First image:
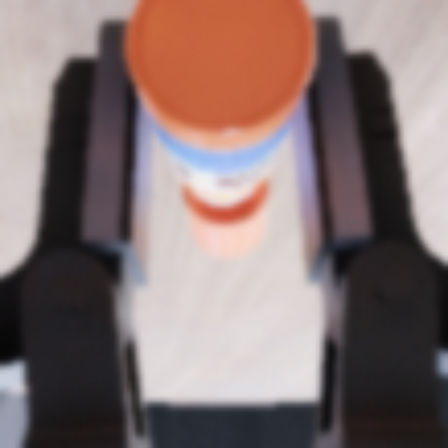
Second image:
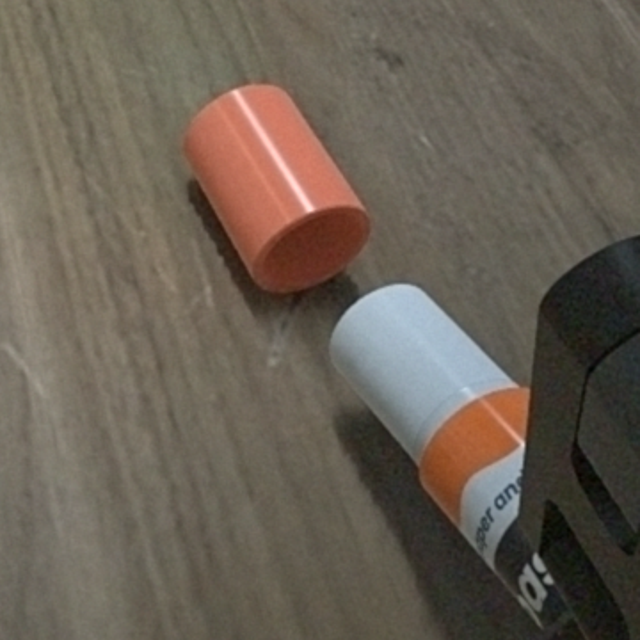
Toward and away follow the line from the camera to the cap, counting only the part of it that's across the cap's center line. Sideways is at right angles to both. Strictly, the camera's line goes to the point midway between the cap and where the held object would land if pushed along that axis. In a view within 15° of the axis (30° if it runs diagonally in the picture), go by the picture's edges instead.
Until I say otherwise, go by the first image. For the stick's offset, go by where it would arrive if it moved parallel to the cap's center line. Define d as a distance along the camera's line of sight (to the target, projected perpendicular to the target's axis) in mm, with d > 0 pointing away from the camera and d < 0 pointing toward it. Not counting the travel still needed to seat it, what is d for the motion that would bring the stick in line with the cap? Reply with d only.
3.9
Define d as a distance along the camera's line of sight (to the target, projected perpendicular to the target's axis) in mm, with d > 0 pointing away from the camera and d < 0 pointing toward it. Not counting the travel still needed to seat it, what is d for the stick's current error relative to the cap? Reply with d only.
-3.9
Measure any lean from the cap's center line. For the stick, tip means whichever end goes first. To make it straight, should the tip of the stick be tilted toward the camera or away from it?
The tip should be tilted 14.3° toward the camera.
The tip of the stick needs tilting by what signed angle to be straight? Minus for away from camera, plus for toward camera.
+14.3°
